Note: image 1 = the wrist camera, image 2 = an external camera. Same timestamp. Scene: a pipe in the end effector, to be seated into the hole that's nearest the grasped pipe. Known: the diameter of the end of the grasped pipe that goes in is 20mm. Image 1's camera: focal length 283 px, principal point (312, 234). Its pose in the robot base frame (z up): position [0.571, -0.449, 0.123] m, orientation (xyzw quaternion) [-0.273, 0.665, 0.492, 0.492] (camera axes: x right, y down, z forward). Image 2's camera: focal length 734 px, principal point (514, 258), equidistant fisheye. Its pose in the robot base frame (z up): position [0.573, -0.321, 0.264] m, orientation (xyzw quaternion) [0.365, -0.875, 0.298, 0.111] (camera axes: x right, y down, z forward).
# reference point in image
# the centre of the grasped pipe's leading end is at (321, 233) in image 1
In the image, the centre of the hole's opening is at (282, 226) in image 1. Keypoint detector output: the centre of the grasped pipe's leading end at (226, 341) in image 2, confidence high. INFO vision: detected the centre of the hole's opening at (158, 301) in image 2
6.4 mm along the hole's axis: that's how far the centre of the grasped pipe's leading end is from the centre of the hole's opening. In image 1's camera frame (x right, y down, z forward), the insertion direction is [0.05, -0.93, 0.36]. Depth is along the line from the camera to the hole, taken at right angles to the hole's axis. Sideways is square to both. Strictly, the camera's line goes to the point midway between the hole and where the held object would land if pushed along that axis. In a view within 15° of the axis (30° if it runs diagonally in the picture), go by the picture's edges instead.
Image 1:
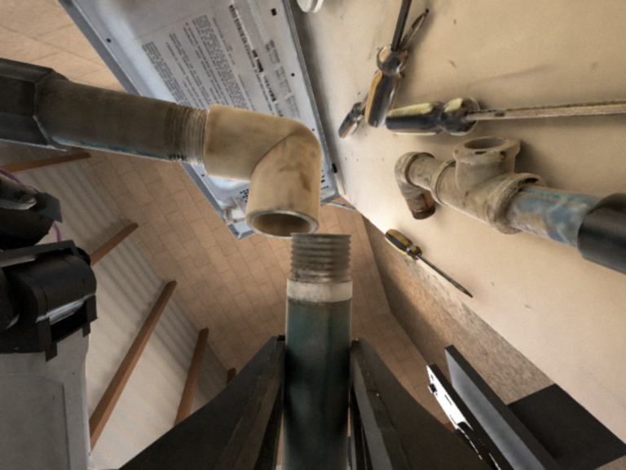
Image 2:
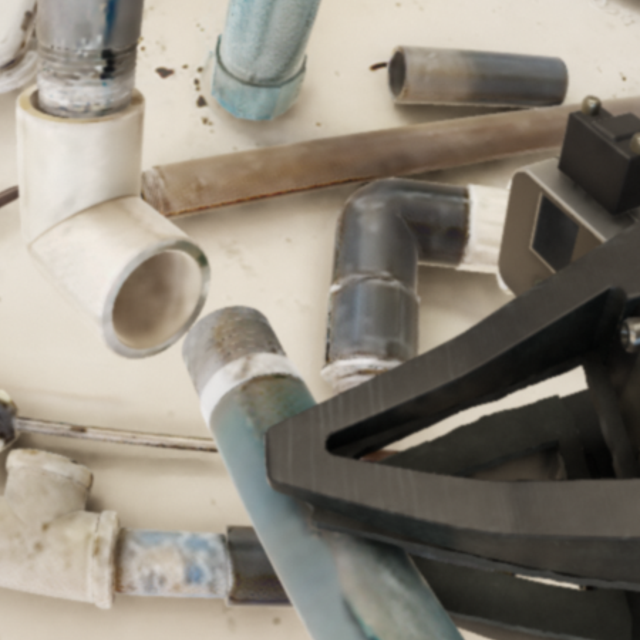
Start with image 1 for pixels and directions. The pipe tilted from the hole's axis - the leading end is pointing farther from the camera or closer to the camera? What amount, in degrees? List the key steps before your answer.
If it were straight, the pipe would be seen about 68° from end-on
It's seen about 89° from end-on
Its tail end leans 89 - 68 = 21° farther from the camera, so its leading end points closer to the camera
Answer: closer, 21°
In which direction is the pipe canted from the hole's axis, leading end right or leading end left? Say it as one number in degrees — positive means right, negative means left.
-2
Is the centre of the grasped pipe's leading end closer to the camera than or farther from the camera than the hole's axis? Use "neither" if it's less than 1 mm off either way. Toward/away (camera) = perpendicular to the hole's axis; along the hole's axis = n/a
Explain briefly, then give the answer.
Image 1: leading end at (321, 233), hole at (282, 226)
Image 2: leading end at (226, 341), hole at (158, 301)
Let g be the gap along the axis, d the offset away from image 1's camera, and s the offset to the right in image 1
s ≈ 13.6 mm
In image 1 it looks 1.3 mm out along the axis: 0.92 g + 0.38 d - 0.03 s = 1.3
In image 2 it looks -3.1 mm across the axis (down is positive): 0.87 d + 0.49 s = -3.1
Solving: g = 6.5 mm, d = -11.2 mm
Answer: closer
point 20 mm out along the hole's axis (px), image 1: (277, 279)
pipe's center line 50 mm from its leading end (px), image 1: (316, 387)
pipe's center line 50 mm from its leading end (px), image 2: (326, 538)
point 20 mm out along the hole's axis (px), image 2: (220, 356)
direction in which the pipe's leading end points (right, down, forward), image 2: [-0.56, -0.61, 0.56]
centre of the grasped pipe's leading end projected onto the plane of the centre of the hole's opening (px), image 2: (207, 325)
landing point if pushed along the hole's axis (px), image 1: (321, 215)
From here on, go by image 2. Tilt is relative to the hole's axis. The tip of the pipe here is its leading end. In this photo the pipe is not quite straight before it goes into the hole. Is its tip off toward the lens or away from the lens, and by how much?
Away from the lens, 9°
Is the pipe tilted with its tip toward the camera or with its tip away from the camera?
It's tilted 9° with its tip away from the camera.
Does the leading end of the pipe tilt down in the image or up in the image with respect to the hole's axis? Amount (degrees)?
up, 19°
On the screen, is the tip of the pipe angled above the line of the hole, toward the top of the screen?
Yes
